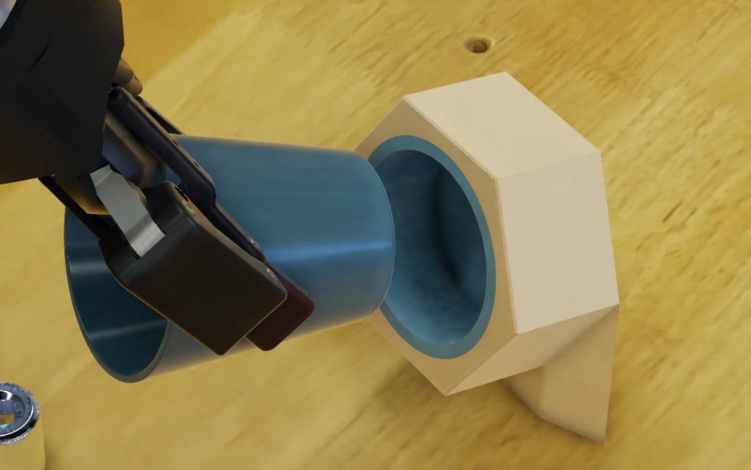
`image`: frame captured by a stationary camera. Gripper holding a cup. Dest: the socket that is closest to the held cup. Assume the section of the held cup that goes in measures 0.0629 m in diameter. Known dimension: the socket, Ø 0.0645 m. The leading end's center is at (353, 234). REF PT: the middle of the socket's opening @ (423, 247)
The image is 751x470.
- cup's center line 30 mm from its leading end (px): (271, 242)
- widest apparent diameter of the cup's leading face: 171 px
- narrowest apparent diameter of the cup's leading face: 85 px
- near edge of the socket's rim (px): (480, 232)
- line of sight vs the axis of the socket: 55°
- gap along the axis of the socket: 24.0 mm
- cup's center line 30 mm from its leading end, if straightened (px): (276, 255)
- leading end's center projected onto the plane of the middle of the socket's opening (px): (413, 218)
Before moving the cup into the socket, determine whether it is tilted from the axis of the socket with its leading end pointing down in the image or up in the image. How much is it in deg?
down, 8°
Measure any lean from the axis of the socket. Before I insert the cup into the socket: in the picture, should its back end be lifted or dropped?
Dropped
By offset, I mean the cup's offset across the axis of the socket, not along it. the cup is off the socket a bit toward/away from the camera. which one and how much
away, 1.4 mm
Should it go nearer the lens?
Yes
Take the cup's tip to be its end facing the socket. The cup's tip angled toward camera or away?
toward
